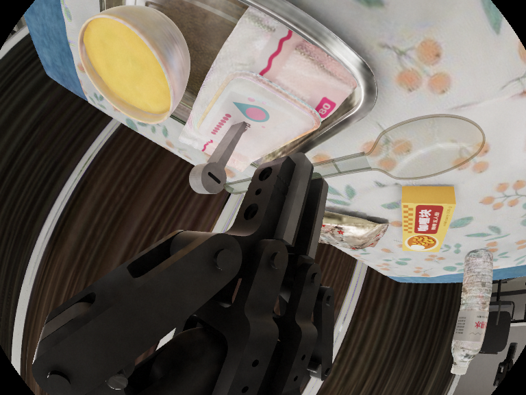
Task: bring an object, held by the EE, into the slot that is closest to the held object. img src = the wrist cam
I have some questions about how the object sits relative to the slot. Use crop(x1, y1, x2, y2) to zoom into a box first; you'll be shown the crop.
crop(190, 140, 290, 240)
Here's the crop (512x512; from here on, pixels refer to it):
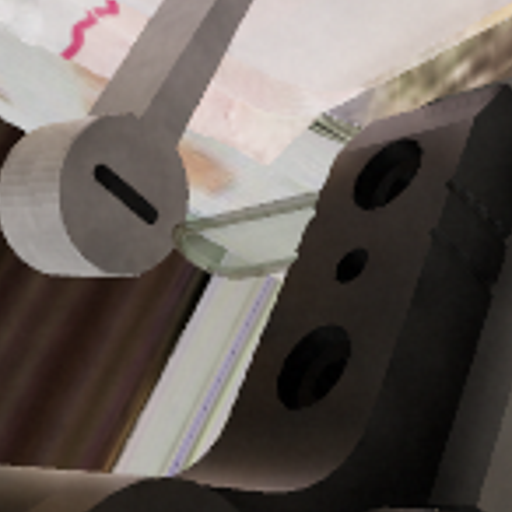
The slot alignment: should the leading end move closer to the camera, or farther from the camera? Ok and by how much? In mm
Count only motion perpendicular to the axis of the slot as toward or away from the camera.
4.6 mm closer
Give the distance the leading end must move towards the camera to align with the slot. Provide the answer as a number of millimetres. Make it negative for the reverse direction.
4.6
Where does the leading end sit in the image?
[188, 256]
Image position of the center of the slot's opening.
[126, 194]
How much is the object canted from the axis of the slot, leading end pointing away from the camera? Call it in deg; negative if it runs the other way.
2
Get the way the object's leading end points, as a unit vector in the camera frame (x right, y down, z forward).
[-0.72, 0.11, 0.69]
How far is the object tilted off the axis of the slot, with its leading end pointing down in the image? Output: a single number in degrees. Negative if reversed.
8
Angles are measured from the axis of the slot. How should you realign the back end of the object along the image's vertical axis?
Tilt it down
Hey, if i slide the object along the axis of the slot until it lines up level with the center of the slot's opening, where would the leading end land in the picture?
[157, 256]
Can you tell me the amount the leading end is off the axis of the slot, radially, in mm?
9.1
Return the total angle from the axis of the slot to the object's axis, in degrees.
9
